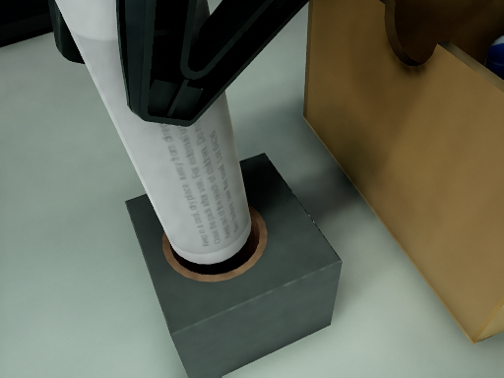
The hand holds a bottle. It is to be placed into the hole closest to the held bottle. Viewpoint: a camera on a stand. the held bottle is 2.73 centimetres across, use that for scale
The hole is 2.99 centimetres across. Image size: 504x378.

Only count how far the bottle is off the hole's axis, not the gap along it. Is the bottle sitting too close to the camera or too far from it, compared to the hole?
Too far
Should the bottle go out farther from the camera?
No
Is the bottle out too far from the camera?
Yes
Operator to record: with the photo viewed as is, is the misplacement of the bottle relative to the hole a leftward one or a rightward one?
Leftward
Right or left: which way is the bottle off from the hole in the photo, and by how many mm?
Left, 1 mm
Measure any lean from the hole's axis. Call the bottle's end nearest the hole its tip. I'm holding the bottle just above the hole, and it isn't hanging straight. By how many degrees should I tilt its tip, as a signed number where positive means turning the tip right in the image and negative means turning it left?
-4°
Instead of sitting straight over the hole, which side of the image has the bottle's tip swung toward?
Right
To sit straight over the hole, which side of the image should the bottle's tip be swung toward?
Left
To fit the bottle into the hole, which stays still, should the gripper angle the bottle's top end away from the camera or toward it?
Angle the top end 2 degrees away from the camera.
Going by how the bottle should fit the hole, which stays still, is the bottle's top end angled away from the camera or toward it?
The top end is angled 2 degrees toward the camera.
